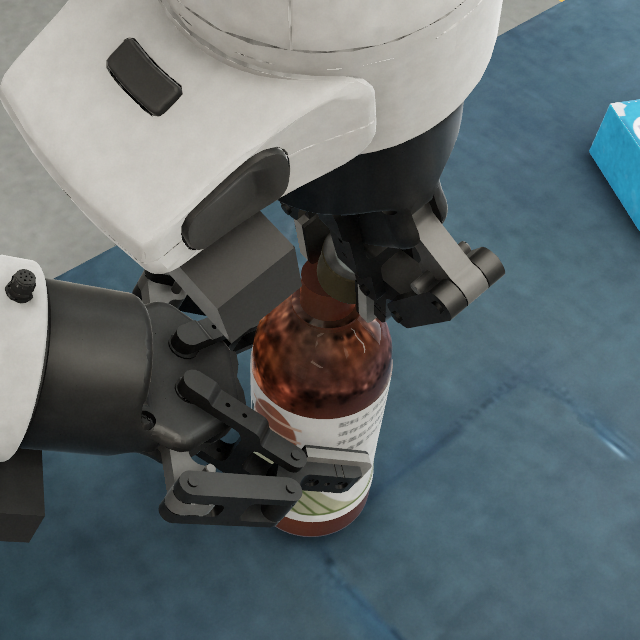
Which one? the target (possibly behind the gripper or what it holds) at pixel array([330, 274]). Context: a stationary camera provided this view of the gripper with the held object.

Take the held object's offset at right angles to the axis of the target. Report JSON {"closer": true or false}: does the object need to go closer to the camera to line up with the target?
{"closer": false}

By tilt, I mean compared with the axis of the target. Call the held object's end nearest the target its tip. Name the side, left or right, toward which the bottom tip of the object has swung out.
left

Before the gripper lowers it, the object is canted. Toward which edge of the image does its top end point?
Right

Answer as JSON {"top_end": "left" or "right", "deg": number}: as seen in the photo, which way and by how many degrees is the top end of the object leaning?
{"top_end": "right", "deg": 3}

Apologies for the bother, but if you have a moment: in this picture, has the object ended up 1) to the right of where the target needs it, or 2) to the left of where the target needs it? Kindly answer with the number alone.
1

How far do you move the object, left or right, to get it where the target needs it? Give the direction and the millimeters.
10 mm left

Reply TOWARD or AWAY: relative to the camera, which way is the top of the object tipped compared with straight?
TOWARD
